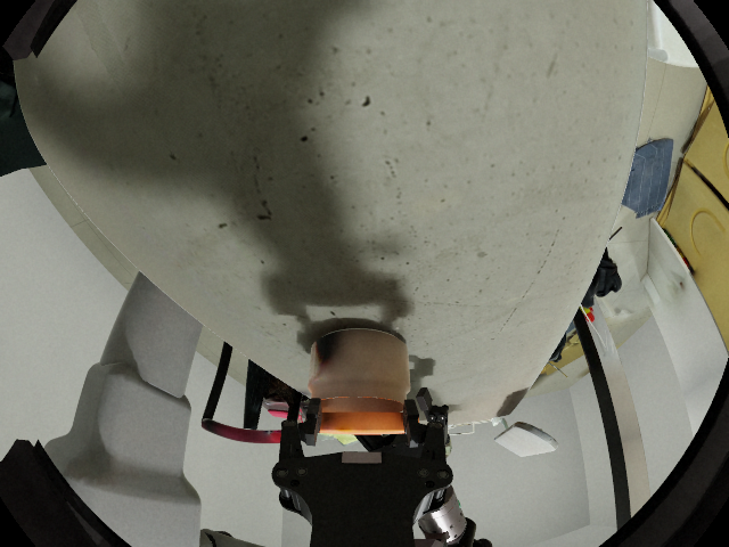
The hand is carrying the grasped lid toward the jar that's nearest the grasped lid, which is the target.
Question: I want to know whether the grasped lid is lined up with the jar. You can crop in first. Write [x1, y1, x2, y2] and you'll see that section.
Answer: [260, 290, 470, 500]
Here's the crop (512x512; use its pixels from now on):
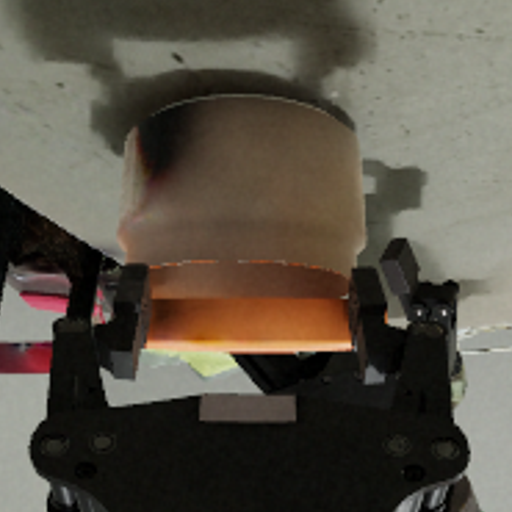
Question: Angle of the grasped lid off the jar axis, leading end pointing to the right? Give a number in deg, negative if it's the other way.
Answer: 0
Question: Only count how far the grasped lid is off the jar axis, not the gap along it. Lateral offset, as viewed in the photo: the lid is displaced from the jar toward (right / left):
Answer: Right
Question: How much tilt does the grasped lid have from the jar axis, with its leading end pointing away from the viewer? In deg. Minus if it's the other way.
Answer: -7
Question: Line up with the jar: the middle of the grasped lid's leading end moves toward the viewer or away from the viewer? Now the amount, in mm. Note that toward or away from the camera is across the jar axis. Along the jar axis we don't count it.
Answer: Unclear from this view: probably between 3.0 mm away and 22.0 mm away. I'd look again from closer, or from another side.
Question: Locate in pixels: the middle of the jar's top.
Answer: (240, 289)
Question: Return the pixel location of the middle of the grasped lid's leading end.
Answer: (252, 309)
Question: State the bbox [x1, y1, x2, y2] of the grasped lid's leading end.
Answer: [117, 297, 386, 318]
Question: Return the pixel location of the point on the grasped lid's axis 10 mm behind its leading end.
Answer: (251, 338)
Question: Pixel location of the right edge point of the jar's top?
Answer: (357, 288)
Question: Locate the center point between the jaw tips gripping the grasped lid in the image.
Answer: (249, 296)
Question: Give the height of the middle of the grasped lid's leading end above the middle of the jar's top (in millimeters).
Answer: 10.2 mm
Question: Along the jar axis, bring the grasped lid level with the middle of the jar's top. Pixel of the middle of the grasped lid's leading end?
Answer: (252, 281)
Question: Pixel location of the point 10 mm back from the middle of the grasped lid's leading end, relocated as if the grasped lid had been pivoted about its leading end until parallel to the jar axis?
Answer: (251, 338)
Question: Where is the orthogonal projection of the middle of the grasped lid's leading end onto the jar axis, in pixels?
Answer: (240, 316)
